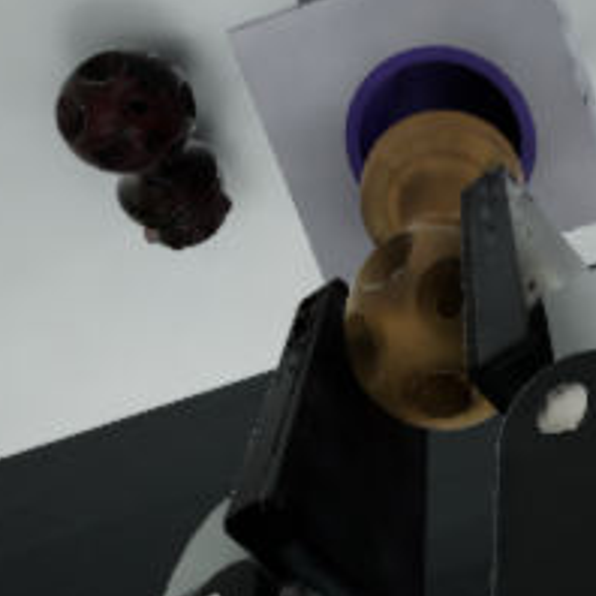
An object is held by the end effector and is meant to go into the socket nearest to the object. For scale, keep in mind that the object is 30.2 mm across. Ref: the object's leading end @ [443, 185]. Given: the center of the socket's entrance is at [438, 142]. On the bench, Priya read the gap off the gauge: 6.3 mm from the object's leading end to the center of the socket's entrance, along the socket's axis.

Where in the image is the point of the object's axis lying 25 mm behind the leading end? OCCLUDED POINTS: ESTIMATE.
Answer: [439, 249]
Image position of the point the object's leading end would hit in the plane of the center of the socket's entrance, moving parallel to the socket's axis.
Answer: [449, 175]
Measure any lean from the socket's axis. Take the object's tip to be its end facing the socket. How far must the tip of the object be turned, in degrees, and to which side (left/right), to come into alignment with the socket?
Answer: 9 degrees, right
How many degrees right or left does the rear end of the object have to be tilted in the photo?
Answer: 9° left.
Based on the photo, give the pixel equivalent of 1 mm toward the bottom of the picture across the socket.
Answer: 4.9
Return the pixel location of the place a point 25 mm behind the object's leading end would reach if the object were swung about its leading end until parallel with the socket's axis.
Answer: [412, 238]
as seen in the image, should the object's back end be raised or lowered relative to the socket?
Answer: it should be raised.
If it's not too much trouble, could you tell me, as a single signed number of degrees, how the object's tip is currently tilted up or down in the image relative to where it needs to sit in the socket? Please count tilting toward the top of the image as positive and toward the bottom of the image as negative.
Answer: +4°
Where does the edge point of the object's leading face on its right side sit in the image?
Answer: [523, 184]
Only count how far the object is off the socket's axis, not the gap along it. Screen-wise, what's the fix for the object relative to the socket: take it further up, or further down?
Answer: Take it further up on the screen.
